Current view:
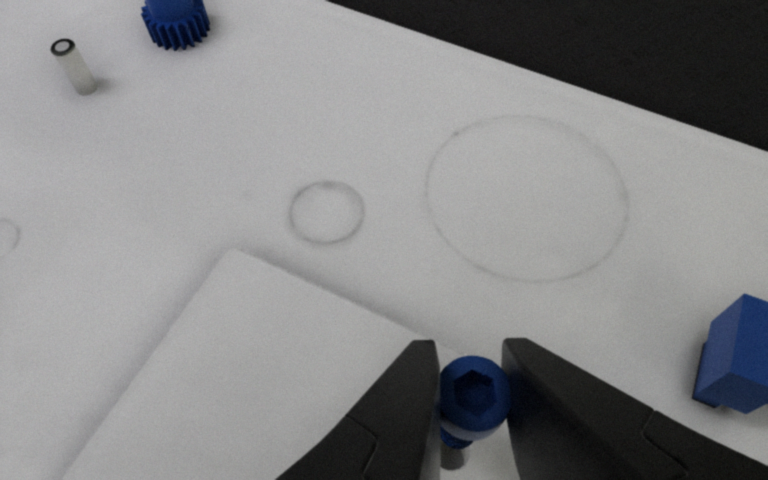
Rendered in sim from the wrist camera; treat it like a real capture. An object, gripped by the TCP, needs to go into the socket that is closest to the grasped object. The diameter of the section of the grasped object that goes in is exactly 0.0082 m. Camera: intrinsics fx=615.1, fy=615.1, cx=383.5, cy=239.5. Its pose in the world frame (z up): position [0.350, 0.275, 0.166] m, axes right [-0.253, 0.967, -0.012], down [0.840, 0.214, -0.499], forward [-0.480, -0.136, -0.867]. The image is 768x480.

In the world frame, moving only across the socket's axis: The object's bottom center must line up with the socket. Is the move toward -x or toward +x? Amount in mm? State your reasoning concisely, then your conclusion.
Move to the right ≈ 0.0 mm, along [-0.25, 0.97, 0.00]
Move toward the bottom of the picture ≈ 0.7 mm, along [0.97, 0.25, 0.00]
x: 0.0 × -0.25 + 0.7 × 0.97 = 0.7 mm
Answer: +x, 0.7 mm
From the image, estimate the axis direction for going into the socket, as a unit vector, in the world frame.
[0.00, 0.00, -1.00]
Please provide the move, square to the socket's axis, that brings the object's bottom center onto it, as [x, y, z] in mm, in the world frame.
[0.7, 0.2, 0.0]
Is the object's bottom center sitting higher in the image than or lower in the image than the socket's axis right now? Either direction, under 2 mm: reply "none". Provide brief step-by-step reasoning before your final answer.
Bottom at [456, 428], socket at [450, 449]
Gap along the axis ≈ 17.2 mm
Pushed straight in, it lands at [450, 445]
Its miss has a component of 3.2 px toward the top of the picture
Scale that way ≈ 4.53 px/mm
Offset = 3.2 / 4.53 = 0.7 mm
Answer: none
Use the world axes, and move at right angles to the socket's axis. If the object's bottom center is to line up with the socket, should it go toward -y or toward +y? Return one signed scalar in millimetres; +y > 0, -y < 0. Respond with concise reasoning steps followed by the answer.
Move to the right ≈ 0.0 mm, along [-0.25, 0.97, 0.00]
Move toward the bottom of the picture ≈ 0.7 mm, along [0.97, 0.25, 0.00]
y: 0.0 × 0.97 + 0.7 × 0.25 = 0.2 mm
Answer: 0.2
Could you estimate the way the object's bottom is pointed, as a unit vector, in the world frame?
[-0.01, -0.02, -1.00]
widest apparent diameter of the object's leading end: 42 px
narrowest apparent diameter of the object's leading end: 39 px
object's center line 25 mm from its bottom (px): [472, 396]
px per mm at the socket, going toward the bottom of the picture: 4.5
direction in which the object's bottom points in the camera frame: [0.00, 0.48, 0.87]
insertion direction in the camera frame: [0.01, 0.50, 0.87]
